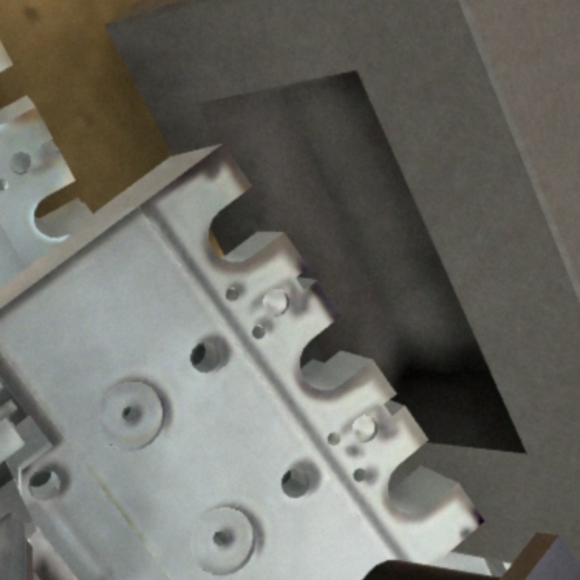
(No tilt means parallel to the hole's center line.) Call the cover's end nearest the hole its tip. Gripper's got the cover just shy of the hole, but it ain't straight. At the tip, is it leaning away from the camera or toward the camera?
Toward
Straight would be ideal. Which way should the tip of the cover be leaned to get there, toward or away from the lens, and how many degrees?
Away from the lens, 23°
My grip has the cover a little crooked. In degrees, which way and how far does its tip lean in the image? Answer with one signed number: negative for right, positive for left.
-10°
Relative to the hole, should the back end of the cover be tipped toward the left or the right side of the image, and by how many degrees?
Toward the right side, 10 degrees
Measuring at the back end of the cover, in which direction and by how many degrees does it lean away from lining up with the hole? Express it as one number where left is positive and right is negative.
+10°
